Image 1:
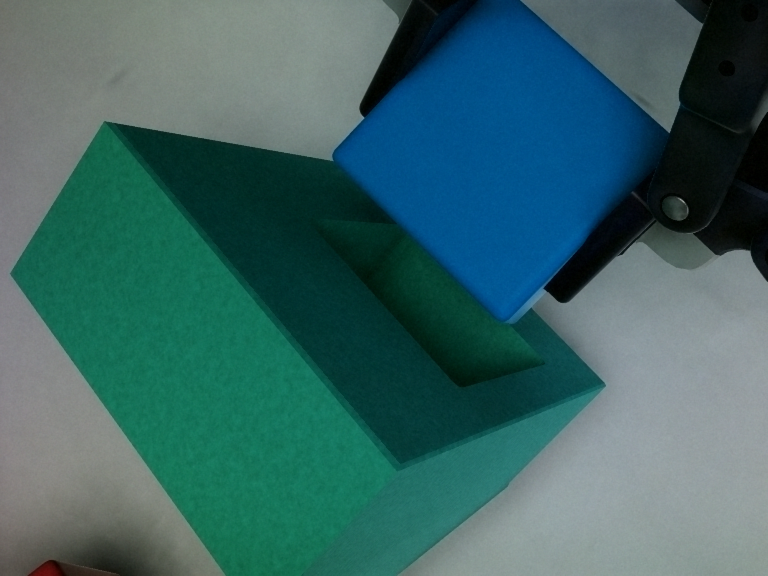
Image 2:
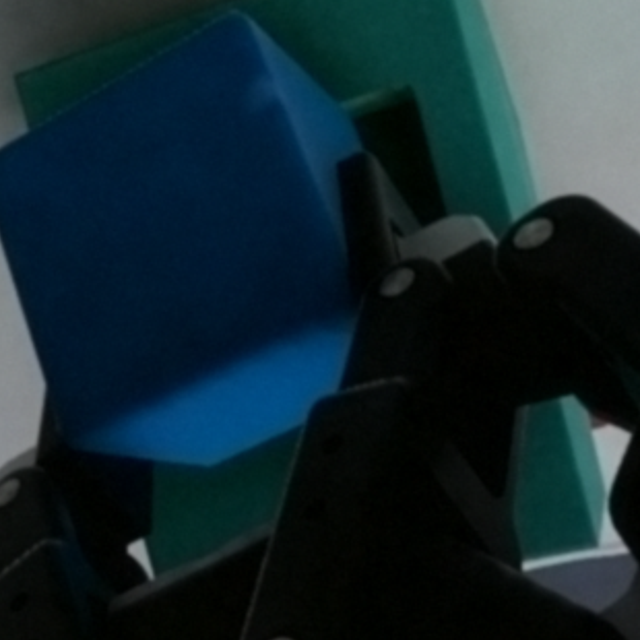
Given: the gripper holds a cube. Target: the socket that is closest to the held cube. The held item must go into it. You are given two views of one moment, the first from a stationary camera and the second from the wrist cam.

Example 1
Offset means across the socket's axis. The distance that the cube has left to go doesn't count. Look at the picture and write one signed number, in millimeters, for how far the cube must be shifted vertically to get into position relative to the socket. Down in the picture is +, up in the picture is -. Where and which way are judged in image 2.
-4.6 mm

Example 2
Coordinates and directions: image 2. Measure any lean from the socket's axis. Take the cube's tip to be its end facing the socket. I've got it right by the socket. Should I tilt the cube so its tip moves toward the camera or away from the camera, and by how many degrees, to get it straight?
Tip away from the camera, 2°

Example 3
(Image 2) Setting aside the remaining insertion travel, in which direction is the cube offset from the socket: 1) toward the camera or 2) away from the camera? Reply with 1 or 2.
2

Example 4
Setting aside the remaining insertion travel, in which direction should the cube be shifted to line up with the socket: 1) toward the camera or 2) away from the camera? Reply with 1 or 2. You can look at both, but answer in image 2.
1

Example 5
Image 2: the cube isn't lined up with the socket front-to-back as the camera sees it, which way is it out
back, away from the camera

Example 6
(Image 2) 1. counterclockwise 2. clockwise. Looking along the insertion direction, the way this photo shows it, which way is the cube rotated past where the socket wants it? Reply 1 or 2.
1

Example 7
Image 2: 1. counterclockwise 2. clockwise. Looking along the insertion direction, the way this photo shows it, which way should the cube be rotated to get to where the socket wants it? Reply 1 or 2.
2

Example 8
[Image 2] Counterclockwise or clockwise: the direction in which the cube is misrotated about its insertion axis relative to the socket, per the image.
counterclockwise

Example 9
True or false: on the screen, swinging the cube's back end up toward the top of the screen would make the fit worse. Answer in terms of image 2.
True

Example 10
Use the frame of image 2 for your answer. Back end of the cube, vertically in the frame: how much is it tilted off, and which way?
16°, up

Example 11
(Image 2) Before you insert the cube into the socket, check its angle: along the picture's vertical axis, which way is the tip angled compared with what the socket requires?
Down
